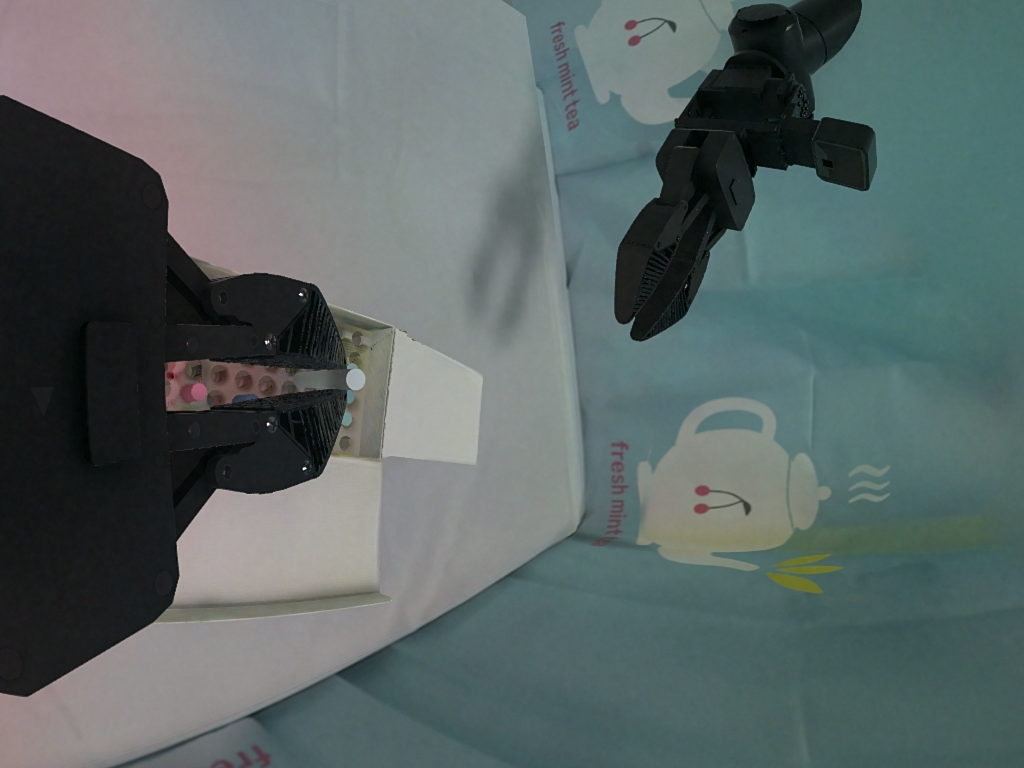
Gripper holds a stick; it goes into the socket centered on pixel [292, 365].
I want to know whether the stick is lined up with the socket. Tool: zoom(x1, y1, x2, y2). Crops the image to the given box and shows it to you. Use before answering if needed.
zoom(250, 330, 350, 430)
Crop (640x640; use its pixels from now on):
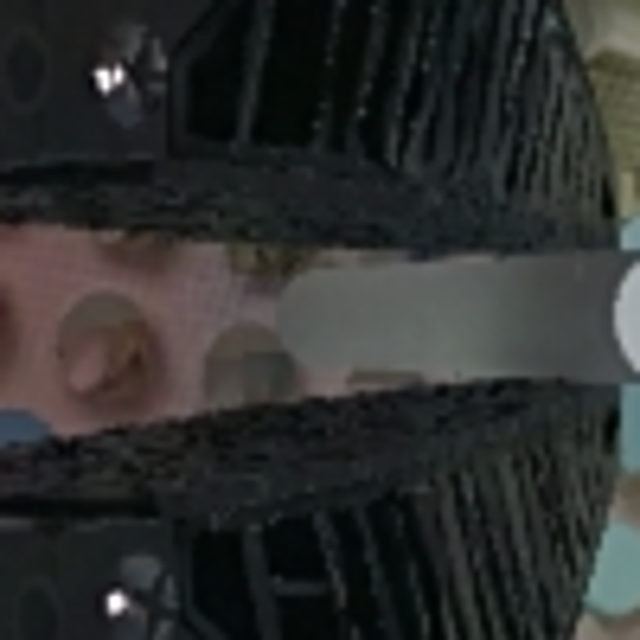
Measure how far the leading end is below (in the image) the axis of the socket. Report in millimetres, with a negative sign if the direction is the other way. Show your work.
Leading end at (317, 317), socket at (269, 228)
Gap along the axis ≈ 7.0 mm
Pushed straight in, it lands at (279, 323)
Its miss has a component of 95.3 px down in the image
Scale that way ≈ 12.02 px/mm
Offset = 95.3 / 12.02 = 7.9 mm
Answer: 7.9
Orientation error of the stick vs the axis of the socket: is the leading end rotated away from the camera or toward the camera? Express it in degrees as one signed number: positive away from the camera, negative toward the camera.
10
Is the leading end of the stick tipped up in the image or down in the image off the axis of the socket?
Up
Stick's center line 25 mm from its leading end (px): (421, 317)
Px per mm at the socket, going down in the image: 12.0
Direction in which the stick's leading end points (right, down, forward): [-0.70, -0.01, 0.72]
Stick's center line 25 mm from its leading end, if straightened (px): (470, 296)
